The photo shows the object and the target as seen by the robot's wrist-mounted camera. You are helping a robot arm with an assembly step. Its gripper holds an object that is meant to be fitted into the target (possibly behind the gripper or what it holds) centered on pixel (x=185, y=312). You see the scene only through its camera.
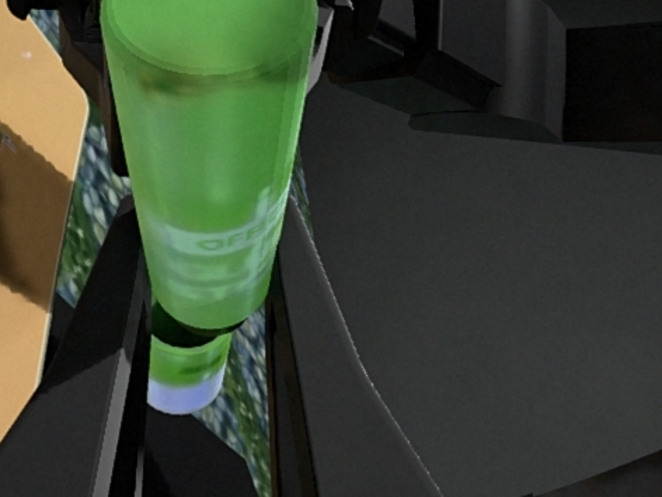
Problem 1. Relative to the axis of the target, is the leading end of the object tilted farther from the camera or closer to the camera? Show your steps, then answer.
Leading end at [211, 295]
50 mm back along its center line: [210, 122]
If it were straight, that would be at [246, 41]
The difference has a component of 69.8 px closer to the camera
At about 5.02 px/mm, that's 69.8 / 5.02 = 13.9 mm
Its rear end leans asin(13.9 / 50) = 16° that way, so its leading end points farther from the camera
Answer: Farther

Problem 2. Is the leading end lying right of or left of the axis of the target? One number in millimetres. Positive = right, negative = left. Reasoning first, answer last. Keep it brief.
Leading end at [211, 295], target at [185, 312]
Gap along the axis ≈ 13.0 mm
Pushed straight in, it lands at [205, 337]
Its miss has a component of 22.7 px right
Scale that way ≈ 5.39 px/mm
Offset = 22.7 / 5.39 = 4.2 mm
Answer: +4.2

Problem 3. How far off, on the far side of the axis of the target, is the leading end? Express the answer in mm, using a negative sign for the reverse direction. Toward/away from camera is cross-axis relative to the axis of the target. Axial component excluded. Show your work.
Leading end at [211, 295], target at [185, 312]
Gap along the axis ≈ 13.0 mm
Pushed straight in, it lands at [205, 337]
Its miss has a component of 22.5 px closer to the camera
Scale that way ≈ 4.38 px/mm
Offset = 22.5 / 4.38 = 5.1 mm
Answer: -5.1

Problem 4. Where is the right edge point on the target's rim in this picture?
[228, 317]

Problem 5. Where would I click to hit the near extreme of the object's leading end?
[207, 336]

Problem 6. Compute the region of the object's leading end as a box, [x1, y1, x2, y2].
[167, 256, 254, 336]

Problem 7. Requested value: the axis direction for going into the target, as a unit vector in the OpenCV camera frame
[-0.07, 0.77, 0.63]

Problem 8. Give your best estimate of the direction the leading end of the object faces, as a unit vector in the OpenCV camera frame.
[0.02, 0.57, 0.82]

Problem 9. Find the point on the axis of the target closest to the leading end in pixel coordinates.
[189, 269]
